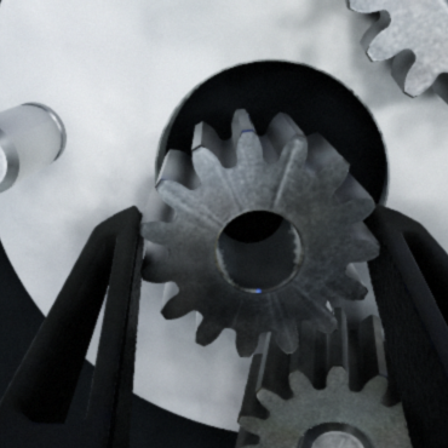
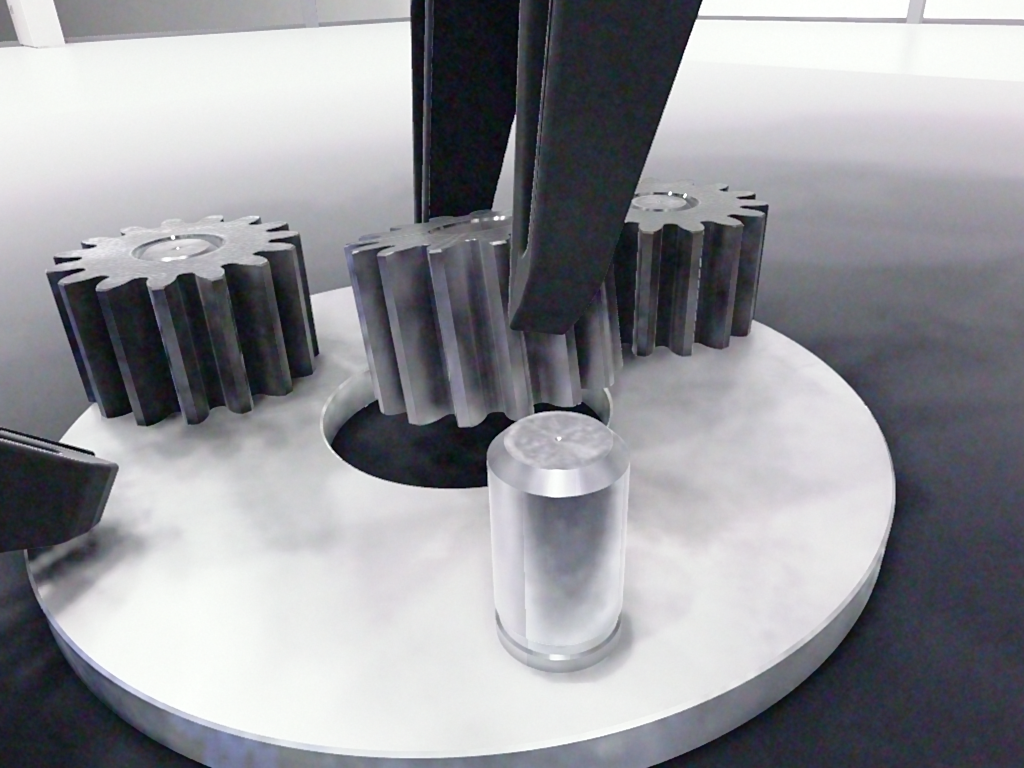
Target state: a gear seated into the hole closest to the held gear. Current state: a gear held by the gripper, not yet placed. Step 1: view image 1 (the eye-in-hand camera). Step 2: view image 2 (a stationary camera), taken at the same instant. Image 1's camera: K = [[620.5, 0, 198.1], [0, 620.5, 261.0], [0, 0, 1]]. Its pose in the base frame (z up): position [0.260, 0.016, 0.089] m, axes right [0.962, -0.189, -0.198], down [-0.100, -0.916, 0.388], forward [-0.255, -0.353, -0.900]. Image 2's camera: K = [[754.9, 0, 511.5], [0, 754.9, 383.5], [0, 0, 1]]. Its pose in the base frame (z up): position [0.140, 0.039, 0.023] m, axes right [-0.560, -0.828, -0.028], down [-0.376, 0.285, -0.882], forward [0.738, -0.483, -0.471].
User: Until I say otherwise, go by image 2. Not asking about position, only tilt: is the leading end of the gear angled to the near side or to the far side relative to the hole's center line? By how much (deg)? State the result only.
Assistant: near side, 9 degrees
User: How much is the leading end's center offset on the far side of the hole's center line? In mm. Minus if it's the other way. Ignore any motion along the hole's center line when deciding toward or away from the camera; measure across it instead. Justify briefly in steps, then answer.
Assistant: Image 2: leading end at (498, 378), hole at (467, 403)
Image 1: leading end at (249, 209), hole at (267, 181)
Let g be the gap along the axis, d the offset away from image 2's camera, and s the offset to the right in image 2
s ≈ 5.6 mm
In image 2 it looks 3.9 mm out along the axis: 0.87 g + 0.49 d - 0.01 s = 3.9
In image 1 it looks -1.6 mm across the axis (right is positive): 1.0 d - 0.05 s = -1.6
Solving: g = 5.3 mm, d = -1.3 mm
Final answer: -1.3
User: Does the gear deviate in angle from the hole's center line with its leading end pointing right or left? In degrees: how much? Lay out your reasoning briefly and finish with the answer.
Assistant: Leading end at (498, 378)
20 mm back along its center line: (481, 263)
If it were straight, that would be at (493, 267)
The difference has a component of 12.1 px left
At about 6.22 px/mm, that's 12.1 / 6.22 = 1.9 mm
Its tail end leans asin(1.9 / 20) = 5° that way, so its leading end points right
Final answer: right, 5 degrees
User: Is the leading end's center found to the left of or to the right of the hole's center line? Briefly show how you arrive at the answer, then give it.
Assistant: Leading end at (498, 378), hole at (467, 403)
Gap along the axis ≈ 5.3 mm
Pushed straight in, it lands at (499, 405)
Its miss has a component of 32.1 px right
Scale that way ≈ 5.71 px/mm
Offset = 32.1 / 5.71 = 5.6 mm
Final answer: right
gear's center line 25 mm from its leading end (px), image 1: (258, 249)
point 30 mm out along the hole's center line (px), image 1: (250, 228)
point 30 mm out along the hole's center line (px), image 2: (456, 237)
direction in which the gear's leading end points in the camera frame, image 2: [0.13, 0.93, 0.33]
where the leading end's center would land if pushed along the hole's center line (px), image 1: (252, 202)
